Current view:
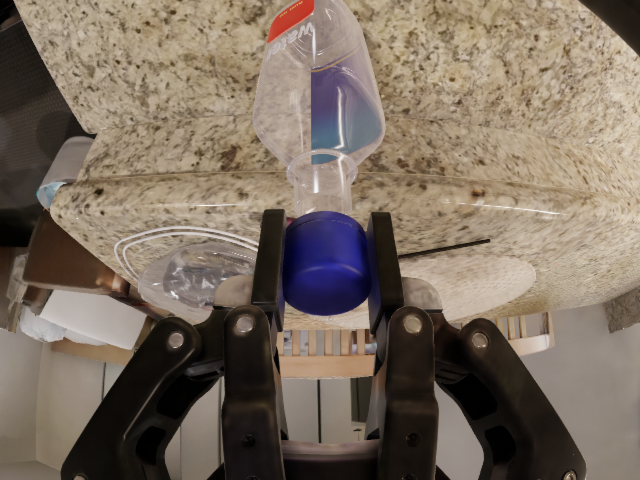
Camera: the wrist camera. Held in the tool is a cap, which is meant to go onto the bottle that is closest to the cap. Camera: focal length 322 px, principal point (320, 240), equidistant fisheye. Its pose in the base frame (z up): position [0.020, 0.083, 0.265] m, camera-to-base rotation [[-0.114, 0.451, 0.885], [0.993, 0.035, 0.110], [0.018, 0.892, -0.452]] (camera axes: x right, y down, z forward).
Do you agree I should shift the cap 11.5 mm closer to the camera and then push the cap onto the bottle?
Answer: Not yet. That move goes the wrong way. Swing the cap's tail end 17.5 degrees farther from the camera, pivoting on its leading end. Shift the cap 11.5 mm farther from the camera. Then push it straight on.
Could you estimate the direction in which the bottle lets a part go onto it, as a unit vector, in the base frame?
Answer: [0.00, 0.00, -1.00]
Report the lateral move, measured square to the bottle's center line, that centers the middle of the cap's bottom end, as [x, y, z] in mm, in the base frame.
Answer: [11.4, 1.4, 0.0]
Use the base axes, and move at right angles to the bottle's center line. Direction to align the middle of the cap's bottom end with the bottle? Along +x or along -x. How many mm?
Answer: 11.4 mm +x
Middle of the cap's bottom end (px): (324, 242)
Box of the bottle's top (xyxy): [293, 191, 352, 223]
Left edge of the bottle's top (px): (293, 209)
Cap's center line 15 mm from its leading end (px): (325, 274)
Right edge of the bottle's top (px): (352, 208)
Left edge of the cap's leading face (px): (282, 243)
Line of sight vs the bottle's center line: 57.6 degrees
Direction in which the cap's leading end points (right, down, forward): [-0.01, -0.72, 0.70]
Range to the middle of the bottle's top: 13.8 cm
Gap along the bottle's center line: 21.6 mm
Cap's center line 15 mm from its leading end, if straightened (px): (325, 281)
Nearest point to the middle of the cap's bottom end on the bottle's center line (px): (324, 255)
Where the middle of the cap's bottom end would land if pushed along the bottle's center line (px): (323, 193)
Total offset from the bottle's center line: 11.5 mm
